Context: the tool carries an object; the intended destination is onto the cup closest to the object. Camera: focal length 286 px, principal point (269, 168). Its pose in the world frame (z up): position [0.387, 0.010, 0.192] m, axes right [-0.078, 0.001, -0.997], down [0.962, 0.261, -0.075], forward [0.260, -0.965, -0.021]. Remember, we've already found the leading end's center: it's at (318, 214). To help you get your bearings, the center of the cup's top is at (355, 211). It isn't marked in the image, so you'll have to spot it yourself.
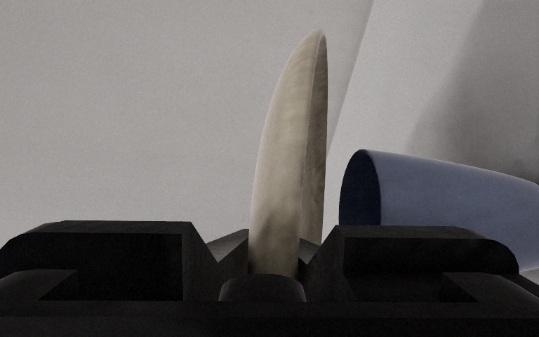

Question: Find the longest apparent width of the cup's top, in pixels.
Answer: 130
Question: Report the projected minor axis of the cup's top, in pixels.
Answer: 44
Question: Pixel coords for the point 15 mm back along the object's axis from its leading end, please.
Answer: (293, 211)
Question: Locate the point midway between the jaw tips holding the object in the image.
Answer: (262, 242)
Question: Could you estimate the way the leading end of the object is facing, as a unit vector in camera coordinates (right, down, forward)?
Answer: [0.97, 0.05, -0.22]
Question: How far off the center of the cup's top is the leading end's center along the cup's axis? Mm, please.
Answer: 24.8 mm
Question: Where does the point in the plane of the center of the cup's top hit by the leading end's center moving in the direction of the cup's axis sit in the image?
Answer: (360, 217)
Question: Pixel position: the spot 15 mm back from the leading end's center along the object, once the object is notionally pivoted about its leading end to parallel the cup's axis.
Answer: (293, 212)
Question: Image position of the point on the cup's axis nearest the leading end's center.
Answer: (315, 208)
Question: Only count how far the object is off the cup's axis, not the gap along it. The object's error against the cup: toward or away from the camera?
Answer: Toward
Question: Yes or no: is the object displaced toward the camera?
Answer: Yes
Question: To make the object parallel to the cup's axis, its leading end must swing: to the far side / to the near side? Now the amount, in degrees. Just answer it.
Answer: 14° to the far side
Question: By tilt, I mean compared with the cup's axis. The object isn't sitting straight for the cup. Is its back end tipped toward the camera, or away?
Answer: Away
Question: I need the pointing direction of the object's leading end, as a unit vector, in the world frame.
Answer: [-0.08, 0.23, -0.97]
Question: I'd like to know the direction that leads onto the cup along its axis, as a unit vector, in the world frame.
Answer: [0.00, 0.00, -1.00]
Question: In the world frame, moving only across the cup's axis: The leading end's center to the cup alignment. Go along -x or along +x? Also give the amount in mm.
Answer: 0.6 mm +x
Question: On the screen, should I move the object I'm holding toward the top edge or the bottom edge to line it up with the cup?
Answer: top
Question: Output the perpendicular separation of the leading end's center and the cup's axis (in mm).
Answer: 9.3
